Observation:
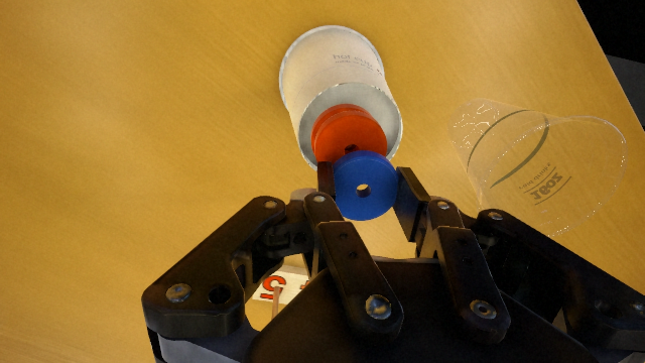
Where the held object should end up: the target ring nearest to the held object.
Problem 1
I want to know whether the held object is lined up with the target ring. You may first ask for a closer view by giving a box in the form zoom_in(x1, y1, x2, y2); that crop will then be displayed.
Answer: zoom_in(280, 90, 450, 260)
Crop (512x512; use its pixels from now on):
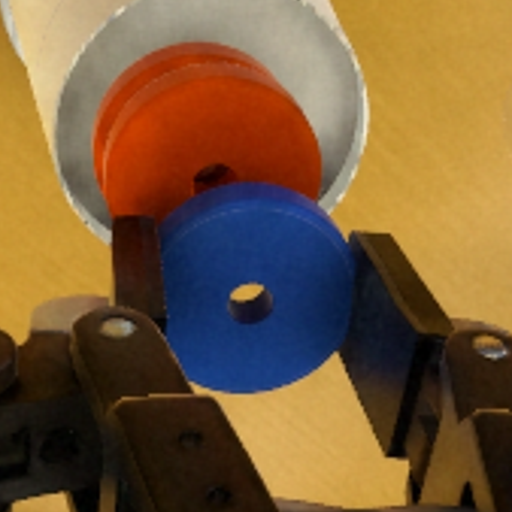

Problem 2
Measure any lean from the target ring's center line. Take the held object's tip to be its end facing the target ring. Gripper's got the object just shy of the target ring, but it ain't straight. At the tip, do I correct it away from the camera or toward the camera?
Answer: Toward

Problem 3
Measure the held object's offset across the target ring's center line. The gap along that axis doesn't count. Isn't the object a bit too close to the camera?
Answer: No

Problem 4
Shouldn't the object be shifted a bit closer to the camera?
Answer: Yes

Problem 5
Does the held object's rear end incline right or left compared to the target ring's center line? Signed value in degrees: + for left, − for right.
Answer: 1

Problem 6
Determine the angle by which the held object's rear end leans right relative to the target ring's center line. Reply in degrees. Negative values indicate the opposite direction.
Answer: -1
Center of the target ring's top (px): (215, 185)
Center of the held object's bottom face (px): (242, 277)
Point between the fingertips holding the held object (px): (243, 269)
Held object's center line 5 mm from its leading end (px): (246, 291)
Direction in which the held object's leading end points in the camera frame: [-0.03, -0.45, 0.89]
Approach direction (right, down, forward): [-0.07, -0.52, 0.85]
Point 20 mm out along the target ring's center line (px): (234, 243)
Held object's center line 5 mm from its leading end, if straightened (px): (247, 293)
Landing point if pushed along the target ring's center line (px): (239, 269)
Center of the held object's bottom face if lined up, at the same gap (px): (217, 193)
